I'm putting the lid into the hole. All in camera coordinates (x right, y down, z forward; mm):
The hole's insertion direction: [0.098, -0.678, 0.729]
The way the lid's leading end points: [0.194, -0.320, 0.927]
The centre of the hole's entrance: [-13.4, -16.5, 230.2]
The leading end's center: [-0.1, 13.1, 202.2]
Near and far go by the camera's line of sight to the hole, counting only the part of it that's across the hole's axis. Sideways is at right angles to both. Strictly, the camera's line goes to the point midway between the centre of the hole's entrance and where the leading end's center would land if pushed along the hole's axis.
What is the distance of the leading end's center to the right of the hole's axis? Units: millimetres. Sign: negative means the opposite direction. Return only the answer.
17.4
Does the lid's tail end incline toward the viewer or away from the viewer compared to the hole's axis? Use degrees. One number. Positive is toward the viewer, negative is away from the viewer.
22
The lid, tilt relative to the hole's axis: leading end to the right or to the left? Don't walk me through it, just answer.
right
